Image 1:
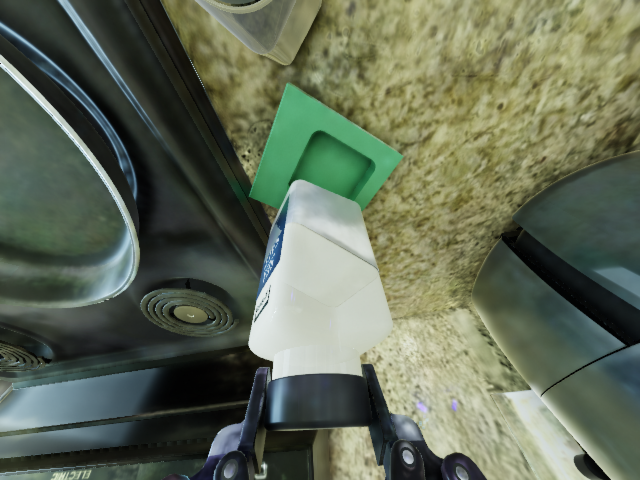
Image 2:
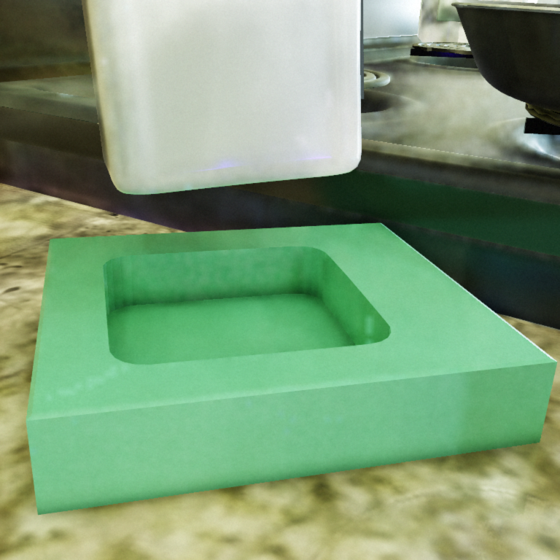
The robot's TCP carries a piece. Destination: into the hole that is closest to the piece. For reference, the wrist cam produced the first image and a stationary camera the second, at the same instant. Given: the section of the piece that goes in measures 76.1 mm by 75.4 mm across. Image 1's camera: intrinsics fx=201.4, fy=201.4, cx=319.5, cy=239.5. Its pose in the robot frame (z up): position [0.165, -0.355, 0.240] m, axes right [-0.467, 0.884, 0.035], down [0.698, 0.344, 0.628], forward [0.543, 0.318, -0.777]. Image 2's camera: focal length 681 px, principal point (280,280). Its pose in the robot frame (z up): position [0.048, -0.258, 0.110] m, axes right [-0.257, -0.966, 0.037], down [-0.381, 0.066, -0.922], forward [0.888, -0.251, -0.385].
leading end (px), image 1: (314,216)
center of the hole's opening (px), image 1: (330,179)
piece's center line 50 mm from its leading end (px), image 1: (315,252)
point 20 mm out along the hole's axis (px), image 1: (331,186)
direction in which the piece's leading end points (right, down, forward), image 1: [-0.04, -0.73, 0.69]
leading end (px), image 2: (224,170)
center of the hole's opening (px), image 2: (236,293)
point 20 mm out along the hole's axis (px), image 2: (237,231)
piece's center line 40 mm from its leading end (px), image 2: (213,44)
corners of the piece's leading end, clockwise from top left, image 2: (107,168), (295,150), (368,173), (119,199)
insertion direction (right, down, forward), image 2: [-0.04, 0.92, 0.38]
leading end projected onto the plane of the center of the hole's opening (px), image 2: (223,253)
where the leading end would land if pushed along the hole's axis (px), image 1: (313,203)
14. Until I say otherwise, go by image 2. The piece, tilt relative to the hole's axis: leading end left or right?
right
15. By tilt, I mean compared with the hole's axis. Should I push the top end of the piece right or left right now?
Right
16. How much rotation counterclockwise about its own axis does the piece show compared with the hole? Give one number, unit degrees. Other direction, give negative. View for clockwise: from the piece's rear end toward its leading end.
1
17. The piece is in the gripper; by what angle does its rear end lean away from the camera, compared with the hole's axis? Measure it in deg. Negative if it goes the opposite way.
6
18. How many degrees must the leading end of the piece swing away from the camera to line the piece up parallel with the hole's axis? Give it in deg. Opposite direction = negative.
6
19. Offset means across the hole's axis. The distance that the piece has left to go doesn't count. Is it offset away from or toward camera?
Away
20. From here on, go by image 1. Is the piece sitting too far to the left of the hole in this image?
Yes
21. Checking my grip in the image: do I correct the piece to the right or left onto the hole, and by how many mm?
Right, 21.0 mm
